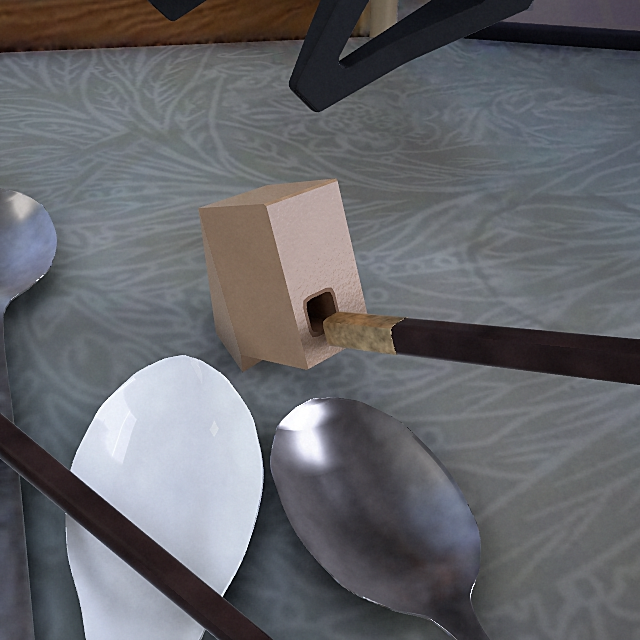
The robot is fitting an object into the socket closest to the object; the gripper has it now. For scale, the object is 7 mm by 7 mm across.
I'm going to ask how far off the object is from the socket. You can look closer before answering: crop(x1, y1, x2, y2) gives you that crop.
crop(270, 240, 410, 380)
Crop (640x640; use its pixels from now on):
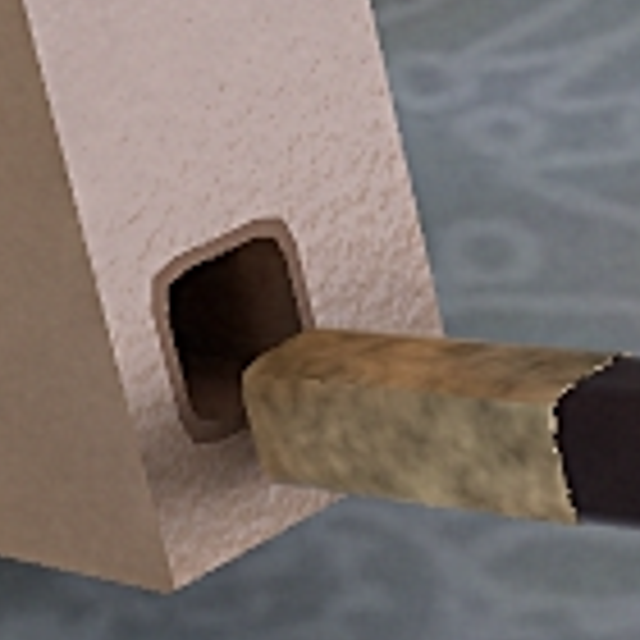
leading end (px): (284, 403)
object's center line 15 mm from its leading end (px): (497, 426)
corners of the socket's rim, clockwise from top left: (158, 282), (278, 225), (314, 374), (197, 435)
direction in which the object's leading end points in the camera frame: [-0.68, -0.07, 0.73]
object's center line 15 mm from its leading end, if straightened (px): (486, 433)
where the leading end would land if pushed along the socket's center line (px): (261, 400)
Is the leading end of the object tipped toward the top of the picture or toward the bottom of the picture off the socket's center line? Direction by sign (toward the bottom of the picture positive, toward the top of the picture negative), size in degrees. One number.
1.5
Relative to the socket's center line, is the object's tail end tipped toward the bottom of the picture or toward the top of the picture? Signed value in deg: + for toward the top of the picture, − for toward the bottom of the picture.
1.5
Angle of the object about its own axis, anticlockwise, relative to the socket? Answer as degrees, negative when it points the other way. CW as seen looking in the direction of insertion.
1.3
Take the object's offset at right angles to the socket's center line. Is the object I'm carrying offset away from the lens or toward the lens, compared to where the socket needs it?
It's offset away from the lens.
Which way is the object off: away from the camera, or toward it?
away
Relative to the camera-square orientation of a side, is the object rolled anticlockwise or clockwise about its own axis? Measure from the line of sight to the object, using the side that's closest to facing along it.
anticlockwise
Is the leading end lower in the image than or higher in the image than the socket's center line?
lower
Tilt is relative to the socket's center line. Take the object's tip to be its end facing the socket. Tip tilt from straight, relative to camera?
2.7° toward the camera.
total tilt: 3.1 deg
